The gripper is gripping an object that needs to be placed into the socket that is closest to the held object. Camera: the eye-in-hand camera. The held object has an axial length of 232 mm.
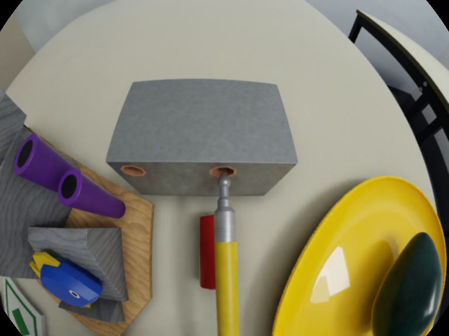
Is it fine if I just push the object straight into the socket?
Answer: Not yet. Swing the object's tail end 3.0° nearer to the camera, pivoting on its leading end. Then push it straight in.
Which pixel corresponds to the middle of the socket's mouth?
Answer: [222, 172]
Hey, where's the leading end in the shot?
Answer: [223, 172]
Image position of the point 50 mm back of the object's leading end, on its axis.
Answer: [226, 287]
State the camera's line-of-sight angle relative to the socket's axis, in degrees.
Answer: 67.2°
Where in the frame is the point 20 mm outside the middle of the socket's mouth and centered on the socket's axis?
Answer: [224, 216]
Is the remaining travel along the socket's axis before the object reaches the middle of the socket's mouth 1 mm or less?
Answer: Yes
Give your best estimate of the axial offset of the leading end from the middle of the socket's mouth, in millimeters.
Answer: 0.6 mm
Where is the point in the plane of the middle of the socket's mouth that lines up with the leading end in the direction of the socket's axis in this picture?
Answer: [223, 171]
